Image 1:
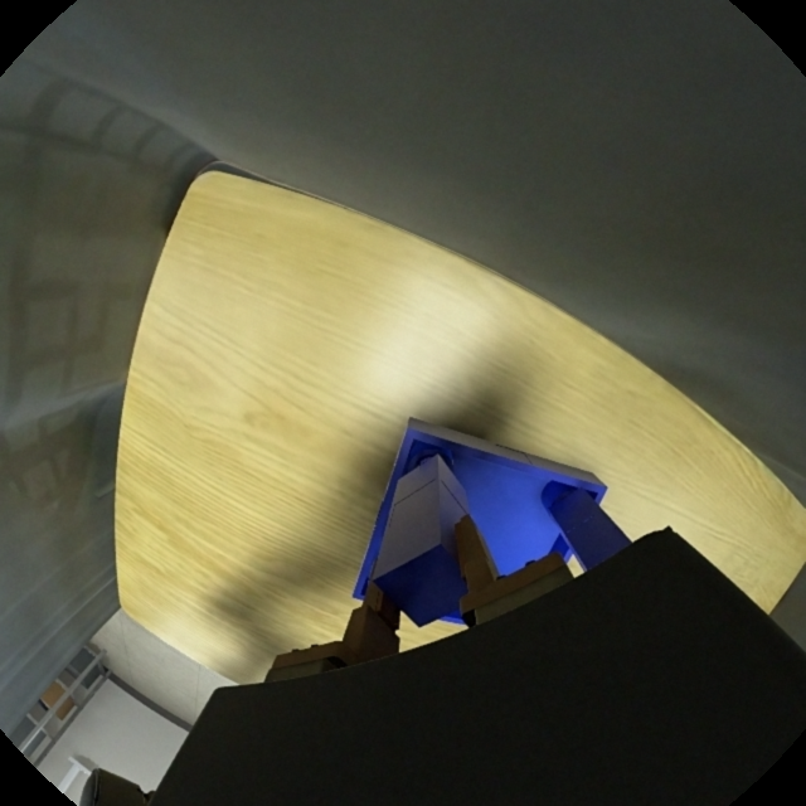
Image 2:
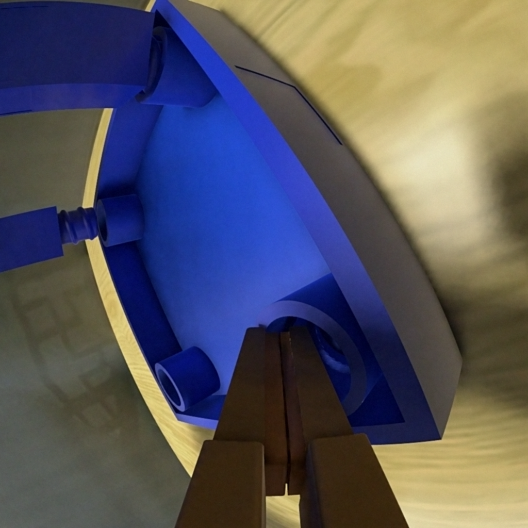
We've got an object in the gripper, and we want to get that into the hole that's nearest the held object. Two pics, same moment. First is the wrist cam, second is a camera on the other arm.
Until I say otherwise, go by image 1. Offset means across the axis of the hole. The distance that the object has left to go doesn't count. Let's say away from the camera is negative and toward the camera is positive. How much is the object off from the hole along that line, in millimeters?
+2 mm
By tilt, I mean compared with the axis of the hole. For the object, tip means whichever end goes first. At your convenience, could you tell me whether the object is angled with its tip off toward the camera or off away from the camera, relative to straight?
Away
